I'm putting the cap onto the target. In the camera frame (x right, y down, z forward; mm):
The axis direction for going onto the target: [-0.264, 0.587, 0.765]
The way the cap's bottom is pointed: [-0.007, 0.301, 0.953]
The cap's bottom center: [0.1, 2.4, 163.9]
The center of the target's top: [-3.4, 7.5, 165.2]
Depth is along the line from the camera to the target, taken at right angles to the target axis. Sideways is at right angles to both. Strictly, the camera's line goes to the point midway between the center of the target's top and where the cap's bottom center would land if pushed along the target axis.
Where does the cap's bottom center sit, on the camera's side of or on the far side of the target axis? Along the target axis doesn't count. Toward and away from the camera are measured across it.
Far side

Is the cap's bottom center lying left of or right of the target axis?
Right

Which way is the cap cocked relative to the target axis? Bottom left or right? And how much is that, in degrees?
Right, 7°

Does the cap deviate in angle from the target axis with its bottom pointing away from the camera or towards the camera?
Away
